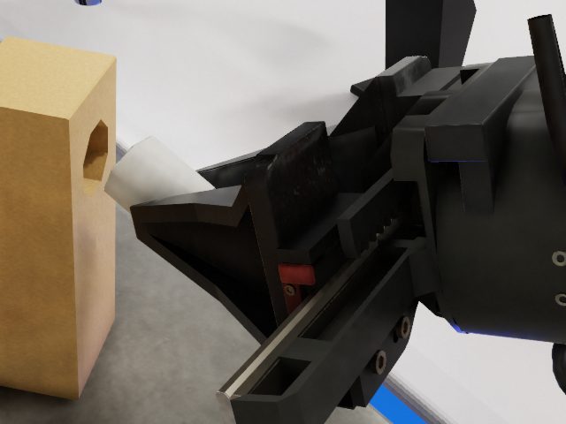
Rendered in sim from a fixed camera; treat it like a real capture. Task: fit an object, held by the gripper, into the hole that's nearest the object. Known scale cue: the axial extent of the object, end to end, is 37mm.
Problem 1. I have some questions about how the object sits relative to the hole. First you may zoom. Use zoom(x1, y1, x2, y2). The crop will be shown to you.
zoom(50, 100, 190, 240)
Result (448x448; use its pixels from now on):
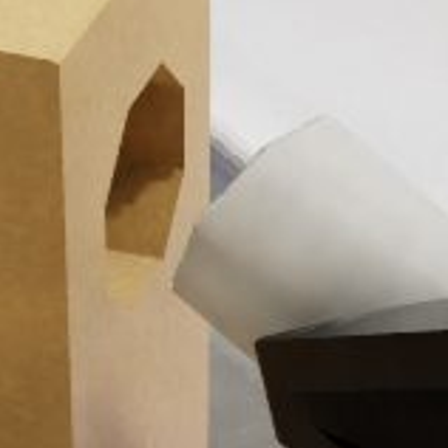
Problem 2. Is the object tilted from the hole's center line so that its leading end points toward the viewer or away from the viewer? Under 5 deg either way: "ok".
away
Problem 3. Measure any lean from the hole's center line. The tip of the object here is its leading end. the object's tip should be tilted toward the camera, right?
yes
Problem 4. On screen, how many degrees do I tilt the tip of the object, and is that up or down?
28.8°, down
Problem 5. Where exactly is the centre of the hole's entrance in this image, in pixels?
(146, 188)
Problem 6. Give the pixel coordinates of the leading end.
(258, 209)
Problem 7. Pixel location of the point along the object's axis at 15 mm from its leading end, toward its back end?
(373, 306)
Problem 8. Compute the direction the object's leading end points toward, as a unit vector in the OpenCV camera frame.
[-0.76, -0.63, 0.15]
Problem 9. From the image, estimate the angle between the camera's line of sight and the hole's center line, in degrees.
74.1 deg
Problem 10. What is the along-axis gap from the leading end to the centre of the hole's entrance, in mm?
11.1 mm
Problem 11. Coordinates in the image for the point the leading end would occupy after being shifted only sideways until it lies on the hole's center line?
(259, 208)
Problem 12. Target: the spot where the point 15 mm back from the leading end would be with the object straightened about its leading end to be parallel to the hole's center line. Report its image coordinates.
(411, 237)
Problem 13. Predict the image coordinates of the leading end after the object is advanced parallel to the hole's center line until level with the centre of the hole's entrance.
(145, 188)
